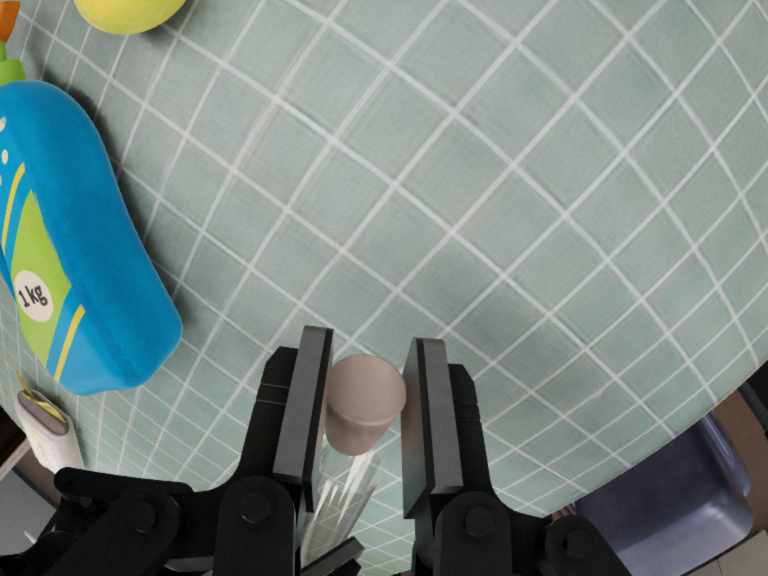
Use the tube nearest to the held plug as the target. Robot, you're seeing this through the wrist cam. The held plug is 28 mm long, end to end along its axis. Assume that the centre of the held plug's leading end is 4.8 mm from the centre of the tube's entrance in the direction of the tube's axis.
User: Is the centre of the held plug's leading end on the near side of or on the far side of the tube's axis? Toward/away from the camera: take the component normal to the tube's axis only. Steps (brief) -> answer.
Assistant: Leading end at (351, 432), tube at (351, 463)
Gap along the axis ≈ 4.8 mm
Pushed straight in, it lands at (348, 441)
Its miss has a component of 19.3 px to the far side
Scale that way ≈ 2.67 px/mm
Offset = 19.3 / 2.67 = 7.2 mm
=> far side
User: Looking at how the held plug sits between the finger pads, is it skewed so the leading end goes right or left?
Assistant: left
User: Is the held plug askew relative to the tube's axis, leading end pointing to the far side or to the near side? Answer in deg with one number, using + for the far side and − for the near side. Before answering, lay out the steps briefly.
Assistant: If it were straight, the held plug would be seen about 39° from end-on
It's seen about 24° from end-on
Its tail end leans 39 - 24 = 15° to the near side, so its leading end points to the far side
=> 15
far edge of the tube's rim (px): (359, 442)
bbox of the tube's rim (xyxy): [322, 440, 379, 488]
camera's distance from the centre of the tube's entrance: 11.6 cm
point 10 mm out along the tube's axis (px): (359, 444)
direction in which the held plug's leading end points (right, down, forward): [-0.20, 0.69, 0.69]
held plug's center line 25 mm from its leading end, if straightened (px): (372, 373)
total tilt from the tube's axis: 14 degrees
